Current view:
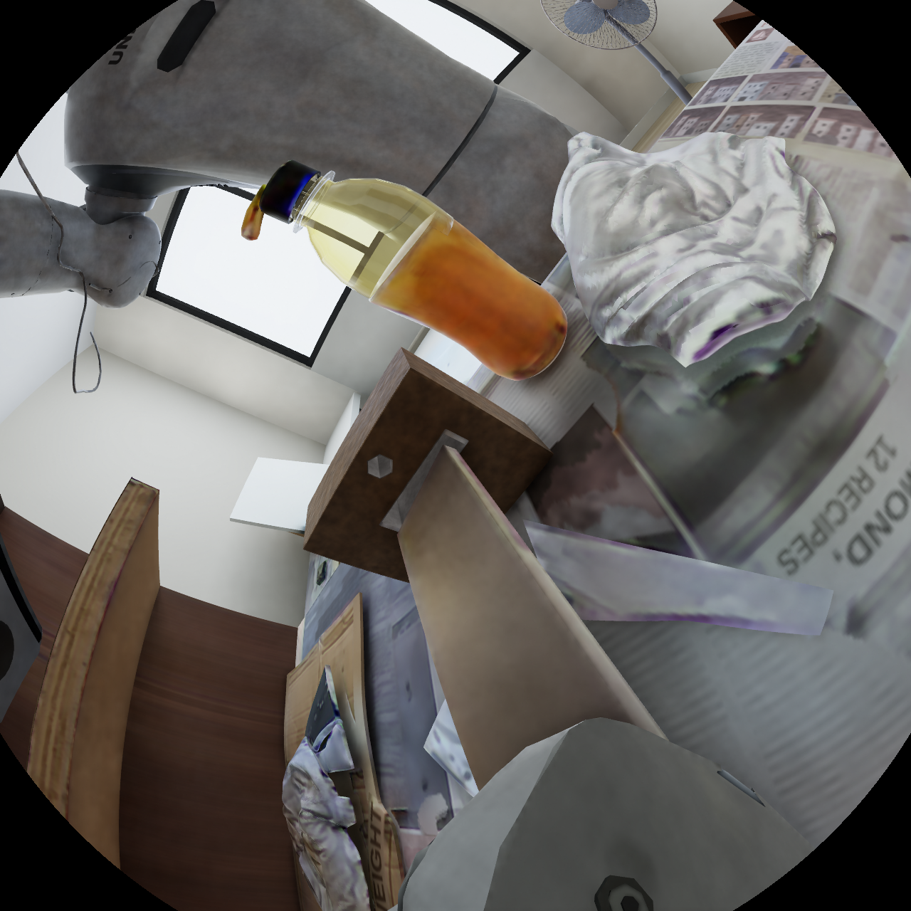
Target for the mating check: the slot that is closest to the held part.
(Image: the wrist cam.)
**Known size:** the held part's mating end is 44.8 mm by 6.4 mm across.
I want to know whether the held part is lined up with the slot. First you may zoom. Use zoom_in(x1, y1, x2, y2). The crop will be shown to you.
zoom_in(210, 290, 670, 750)
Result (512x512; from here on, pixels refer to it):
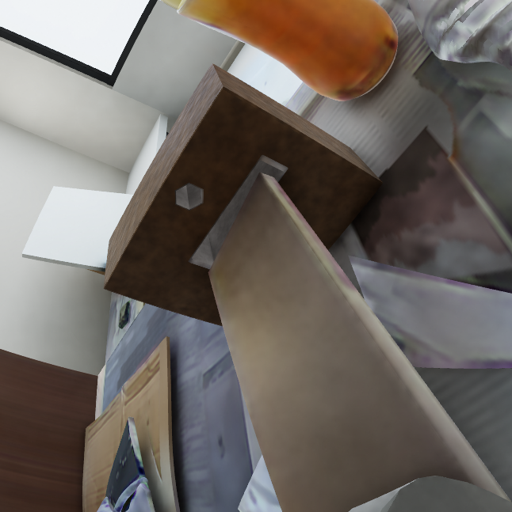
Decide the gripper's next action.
Tilt the held part's tail end 3.6 degrees left and 5.5 degrees away from the camera, pivoting on its leading end. Twist it 4.9 degrees clockwise, as seen from its tail end. Move the held part 2.1 mm toward the camera. Then slide it straight in.
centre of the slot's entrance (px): [235, 217]
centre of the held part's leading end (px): [239, 225]
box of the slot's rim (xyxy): [191, 159, 284, 267]
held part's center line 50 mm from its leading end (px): [279, 313]
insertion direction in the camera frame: [-0.24, -0.49, 0.83]
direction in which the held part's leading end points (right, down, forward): [-0.28, -0.39, 0.87]
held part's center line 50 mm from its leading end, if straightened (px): [271, 328]
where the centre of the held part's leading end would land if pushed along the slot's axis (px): [238, 221]
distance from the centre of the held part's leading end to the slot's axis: 2.2 mm
